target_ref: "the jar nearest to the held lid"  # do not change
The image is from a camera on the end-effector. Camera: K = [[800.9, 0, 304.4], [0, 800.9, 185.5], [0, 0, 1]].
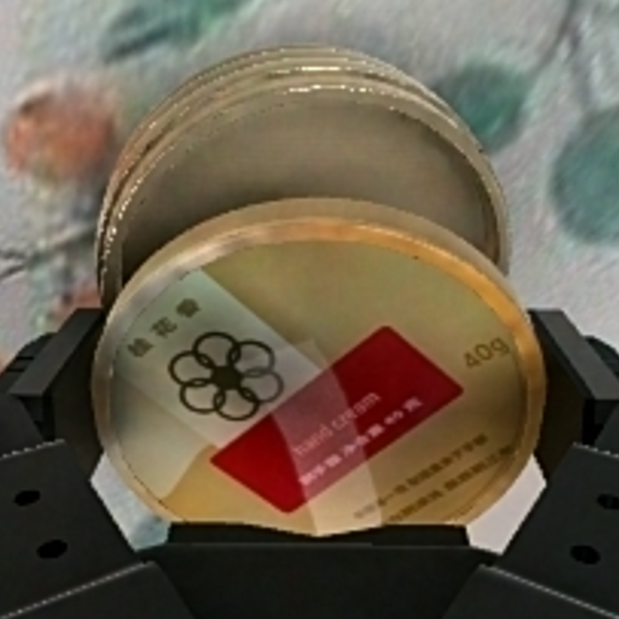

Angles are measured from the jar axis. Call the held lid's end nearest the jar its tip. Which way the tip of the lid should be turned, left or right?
It should be turned to the left.
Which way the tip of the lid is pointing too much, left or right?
It points too much to the right.
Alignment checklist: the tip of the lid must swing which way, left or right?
left
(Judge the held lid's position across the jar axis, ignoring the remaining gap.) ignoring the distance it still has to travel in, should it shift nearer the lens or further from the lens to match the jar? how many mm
nearer the lens, 14.6 mm
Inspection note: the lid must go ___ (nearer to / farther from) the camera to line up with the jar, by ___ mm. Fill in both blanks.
Nearer to, 14.6 mm
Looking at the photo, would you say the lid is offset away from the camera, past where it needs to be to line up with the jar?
Yes
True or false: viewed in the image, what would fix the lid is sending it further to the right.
True
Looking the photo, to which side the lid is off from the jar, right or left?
Left
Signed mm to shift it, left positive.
-5.2 mm
